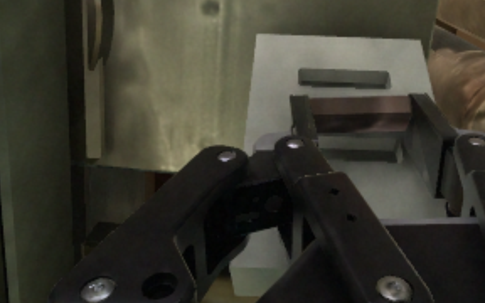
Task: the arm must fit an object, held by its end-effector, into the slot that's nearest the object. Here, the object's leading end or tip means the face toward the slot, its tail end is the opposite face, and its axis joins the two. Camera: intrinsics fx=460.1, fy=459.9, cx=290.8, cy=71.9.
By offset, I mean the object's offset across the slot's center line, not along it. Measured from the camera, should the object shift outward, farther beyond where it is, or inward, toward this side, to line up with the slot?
Inward
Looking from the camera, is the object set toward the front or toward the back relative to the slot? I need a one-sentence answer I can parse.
It is set toward the back.
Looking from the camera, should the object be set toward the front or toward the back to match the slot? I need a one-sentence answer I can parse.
It should be set toward the front.
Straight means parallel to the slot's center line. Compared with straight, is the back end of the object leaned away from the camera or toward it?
Toward the camera
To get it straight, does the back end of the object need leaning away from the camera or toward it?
Away from the camera
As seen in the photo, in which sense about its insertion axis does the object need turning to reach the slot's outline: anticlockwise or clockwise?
clockwise
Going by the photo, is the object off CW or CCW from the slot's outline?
It's off 4° CCW.
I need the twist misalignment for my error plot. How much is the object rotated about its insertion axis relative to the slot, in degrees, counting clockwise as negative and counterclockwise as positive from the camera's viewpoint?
4°
